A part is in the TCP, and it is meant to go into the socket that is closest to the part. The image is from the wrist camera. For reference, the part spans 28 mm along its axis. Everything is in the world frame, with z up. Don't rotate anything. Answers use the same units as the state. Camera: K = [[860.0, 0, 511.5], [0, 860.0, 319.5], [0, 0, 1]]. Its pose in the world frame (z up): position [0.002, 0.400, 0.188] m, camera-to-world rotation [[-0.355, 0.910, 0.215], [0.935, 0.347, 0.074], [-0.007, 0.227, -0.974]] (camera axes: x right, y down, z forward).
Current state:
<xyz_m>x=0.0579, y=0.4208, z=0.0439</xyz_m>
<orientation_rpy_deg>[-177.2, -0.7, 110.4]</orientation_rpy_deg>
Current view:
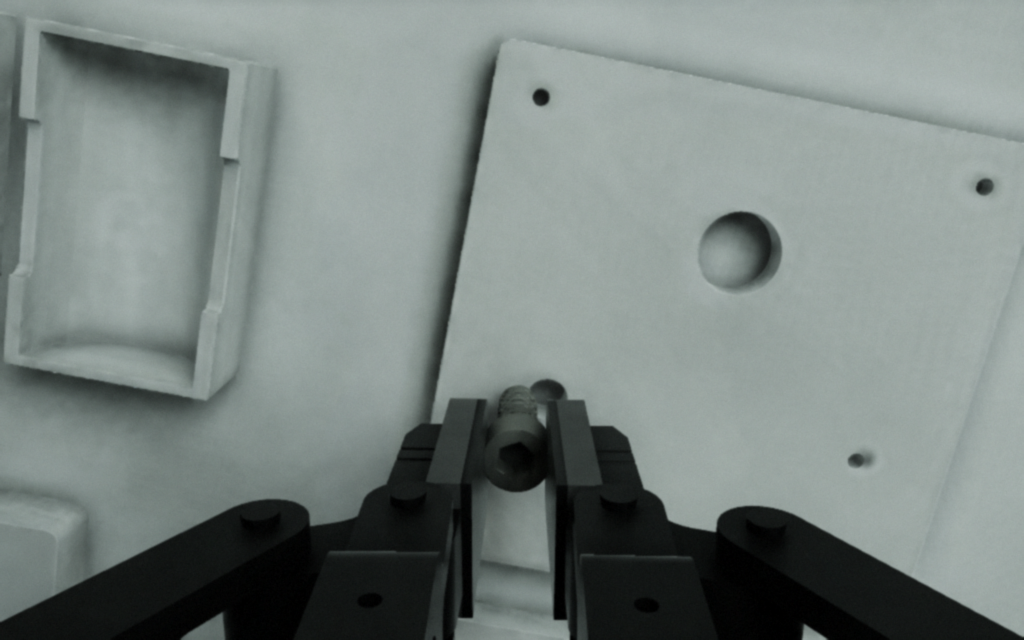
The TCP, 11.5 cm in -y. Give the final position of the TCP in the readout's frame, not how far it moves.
x=0.0579, y=0.3058, z=0.0439
